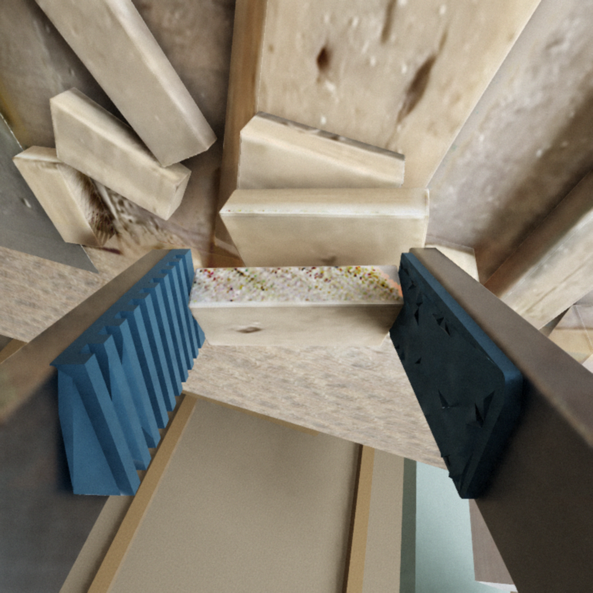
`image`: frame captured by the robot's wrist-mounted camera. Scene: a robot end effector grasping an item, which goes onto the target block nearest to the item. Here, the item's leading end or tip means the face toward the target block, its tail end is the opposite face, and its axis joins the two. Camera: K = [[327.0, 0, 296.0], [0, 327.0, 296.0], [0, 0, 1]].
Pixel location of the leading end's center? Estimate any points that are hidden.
(293, 291)

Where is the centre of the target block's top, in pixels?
(318, 248)

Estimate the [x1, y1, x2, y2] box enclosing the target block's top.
[218, 210, 430, 284]

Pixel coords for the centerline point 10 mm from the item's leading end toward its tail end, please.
(292, 326)

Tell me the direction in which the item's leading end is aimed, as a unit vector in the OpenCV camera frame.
[0.02, -0.86, 0.50]

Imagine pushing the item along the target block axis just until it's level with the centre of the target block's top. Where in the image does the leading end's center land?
(305, 258)

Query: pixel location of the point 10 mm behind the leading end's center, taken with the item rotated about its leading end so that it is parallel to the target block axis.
(283, 321)

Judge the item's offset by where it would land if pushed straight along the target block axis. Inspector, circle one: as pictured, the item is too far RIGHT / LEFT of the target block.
Left

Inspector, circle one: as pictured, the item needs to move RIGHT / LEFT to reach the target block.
Right

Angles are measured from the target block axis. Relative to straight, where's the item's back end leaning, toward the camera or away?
It's leaning away from the camera.

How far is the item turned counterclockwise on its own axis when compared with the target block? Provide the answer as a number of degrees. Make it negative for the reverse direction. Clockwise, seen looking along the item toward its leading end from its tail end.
-10

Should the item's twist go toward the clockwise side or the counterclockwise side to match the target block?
counterclockwise

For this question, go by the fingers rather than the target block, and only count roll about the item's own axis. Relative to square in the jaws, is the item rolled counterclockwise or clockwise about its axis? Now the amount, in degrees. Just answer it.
Counterclockwise, 1°

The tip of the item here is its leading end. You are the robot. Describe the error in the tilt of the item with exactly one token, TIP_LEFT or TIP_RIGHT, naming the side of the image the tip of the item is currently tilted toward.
TIP_LEFT

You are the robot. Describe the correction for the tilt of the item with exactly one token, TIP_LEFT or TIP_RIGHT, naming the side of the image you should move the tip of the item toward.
TIP_RIGHT

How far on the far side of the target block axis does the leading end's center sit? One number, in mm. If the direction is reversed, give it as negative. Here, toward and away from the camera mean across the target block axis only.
+5.1

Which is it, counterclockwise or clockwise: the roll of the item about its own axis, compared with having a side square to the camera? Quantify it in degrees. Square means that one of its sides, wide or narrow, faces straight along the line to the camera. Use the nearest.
Counterclockwise, 3°
